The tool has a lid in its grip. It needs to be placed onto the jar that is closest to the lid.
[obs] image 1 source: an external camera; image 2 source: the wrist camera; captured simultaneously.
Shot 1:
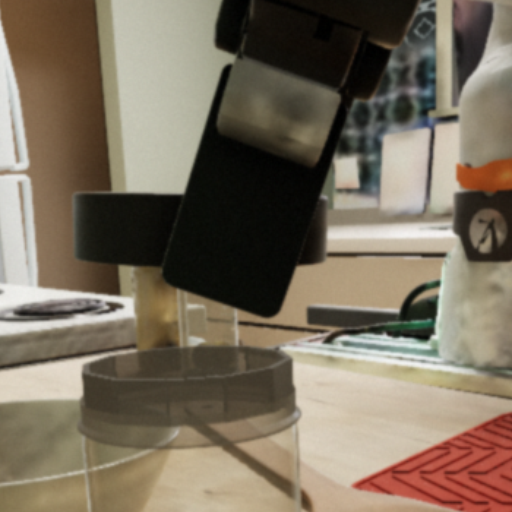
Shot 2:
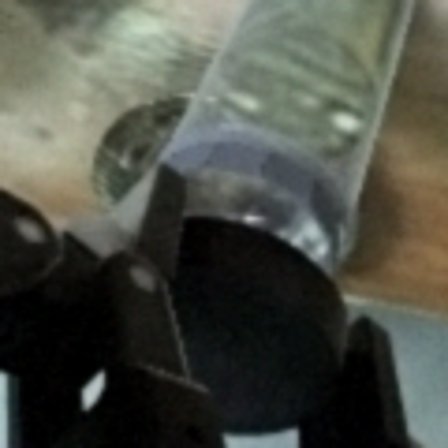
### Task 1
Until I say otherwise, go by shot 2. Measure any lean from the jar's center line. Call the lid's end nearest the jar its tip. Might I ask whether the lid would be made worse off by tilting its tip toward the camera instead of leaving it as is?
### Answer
No
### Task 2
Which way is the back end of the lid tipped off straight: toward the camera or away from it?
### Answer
The back end is tipped toward the camera.
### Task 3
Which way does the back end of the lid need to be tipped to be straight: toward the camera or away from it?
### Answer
The back end needs to be tipped away from the camera.
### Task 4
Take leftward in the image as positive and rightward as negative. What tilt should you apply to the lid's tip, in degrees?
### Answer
-1.8°
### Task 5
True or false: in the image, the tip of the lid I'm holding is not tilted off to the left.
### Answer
False
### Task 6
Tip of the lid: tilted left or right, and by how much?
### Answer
Left by 1.8°
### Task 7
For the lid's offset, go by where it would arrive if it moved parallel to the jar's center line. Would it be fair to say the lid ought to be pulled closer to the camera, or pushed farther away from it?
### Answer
pushed
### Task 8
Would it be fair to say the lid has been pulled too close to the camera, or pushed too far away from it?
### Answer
pulled
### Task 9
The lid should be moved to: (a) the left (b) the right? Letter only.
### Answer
a
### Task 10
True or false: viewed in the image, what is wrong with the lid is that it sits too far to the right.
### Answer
True
